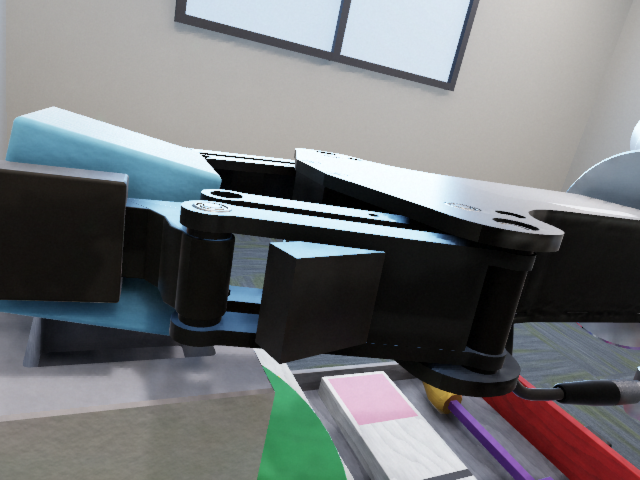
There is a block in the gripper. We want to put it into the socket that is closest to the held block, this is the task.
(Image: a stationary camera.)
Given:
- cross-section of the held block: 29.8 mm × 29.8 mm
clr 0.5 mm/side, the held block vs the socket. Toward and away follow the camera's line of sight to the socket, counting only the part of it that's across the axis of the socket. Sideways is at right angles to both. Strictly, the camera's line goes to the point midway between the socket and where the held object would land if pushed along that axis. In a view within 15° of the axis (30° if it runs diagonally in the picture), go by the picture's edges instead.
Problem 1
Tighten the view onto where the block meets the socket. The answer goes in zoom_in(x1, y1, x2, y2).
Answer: zoom_in(0, 80, 340, 420)
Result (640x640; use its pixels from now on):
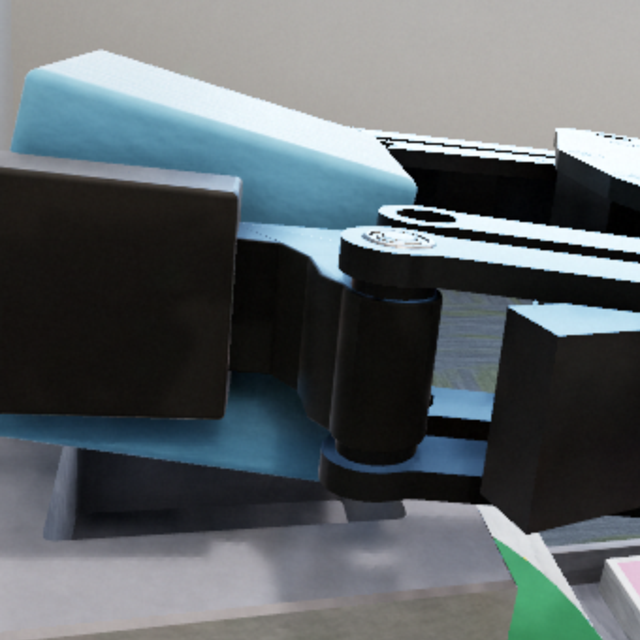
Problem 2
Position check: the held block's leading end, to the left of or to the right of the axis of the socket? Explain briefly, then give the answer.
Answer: Lower end at (168, 393), socket at (233, 444)
Gap along the axis ≈ 5.7 mm
Pushed straight in, it lands at (166, 443)
Its miss has a component of 67.2 px to the left
Scale that way ≈ 10.5 px/mm
Offset = 67.2 / 10.5 = 6.4 mm
Answer: Left
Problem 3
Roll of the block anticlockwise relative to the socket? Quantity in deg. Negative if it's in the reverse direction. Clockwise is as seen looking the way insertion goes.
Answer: -4
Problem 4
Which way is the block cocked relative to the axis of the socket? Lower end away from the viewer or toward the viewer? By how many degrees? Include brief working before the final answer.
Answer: If it were straight, the block would be seen about 63° from end-on
It's seen about 66° from end-on
Its top leans 66 - 63 = 3° away from the viewer, so its lower end points toward the viewer
Answer: 3° toward
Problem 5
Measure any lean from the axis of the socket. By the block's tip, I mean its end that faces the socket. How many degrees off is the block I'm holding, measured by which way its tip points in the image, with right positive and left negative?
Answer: -10°
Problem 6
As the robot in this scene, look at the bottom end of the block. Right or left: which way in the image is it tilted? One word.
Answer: left
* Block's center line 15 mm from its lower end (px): (205, 255)
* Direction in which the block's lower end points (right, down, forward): [-0.33, 0.92, 0.19]
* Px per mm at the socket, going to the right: 10.2
